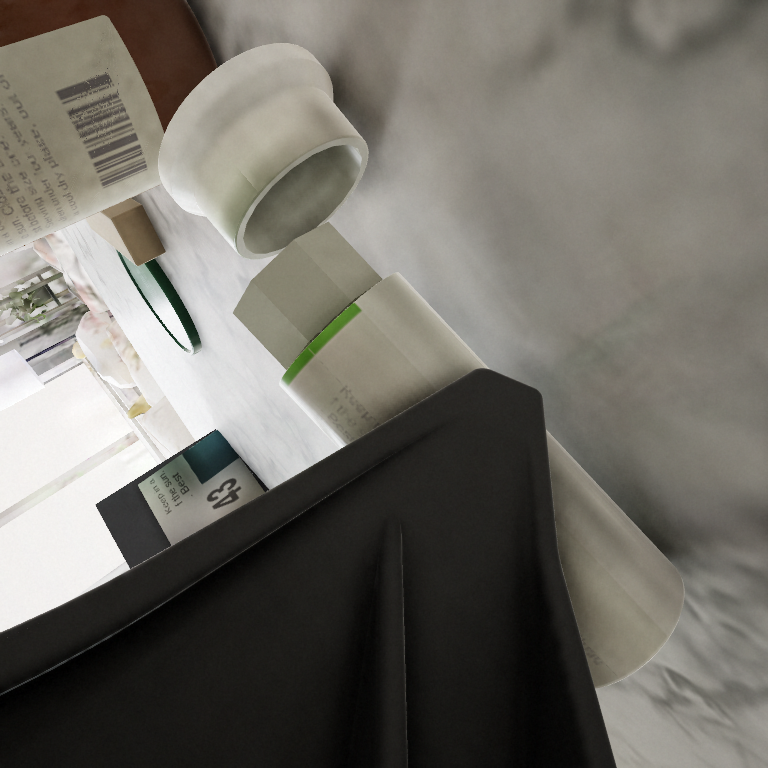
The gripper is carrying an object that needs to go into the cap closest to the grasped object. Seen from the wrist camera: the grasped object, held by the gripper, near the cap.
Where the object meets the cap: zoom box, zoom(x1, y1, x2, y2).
zoom(120, 70, 580, 530)
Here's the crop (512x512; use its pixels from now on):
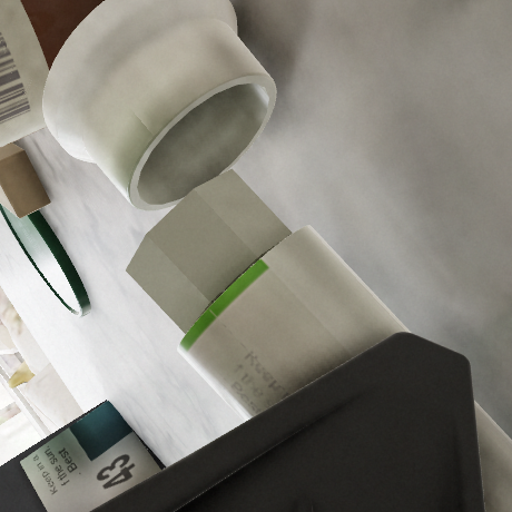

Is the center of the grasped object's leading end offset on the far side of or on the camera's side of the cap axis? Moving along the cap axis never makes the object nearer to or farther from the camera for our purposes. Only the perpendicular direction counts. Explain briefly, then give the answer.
Leading end at (183, 224), cap at (205, 147)
Gap along the axis ≈ 6.4 mm
Pushed straight in, it lands at (158, 194)
Its miss has a component of 5.4 px away from the camera
Scale that way ≈ 2.55 px/mm
Offset = 5.4 / 2.55 = 2.1 mm
=> Far side

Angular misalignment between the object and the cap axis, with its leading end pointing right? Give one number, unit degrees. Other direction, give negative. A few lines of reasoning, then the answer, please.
Leading end at (183, 224)
30 mm back along its center line: (314, 363)
If it were straight, that would be at (304, 371)
The difference has a component of 12.3 px right
At about 6.4 px/mm, that's 12.3 / 6.4 = 1.9 mm
Its rear end leans asin(1.9 / 30) = 4° that way, so its leading end points left
=> -4

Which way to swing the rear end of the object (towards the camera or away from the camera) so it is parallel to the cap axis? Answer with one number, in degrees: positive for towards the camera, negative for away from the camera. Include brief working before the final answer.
If it were straight, the object would be seen about 71° from end-on
It's seen about 76° from end-on
Its rear end leans 76 - 71 = 5° away from the camera, so its leading end points towards the camera
=> 5

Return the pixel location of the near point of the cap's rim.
(184, 115)

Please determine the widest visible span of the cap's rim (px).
164 px

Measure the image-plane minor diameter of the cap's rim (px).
67 px

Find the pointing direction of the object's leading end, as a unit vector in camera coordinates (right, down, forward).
[-0.68, -0.73, -0.01]
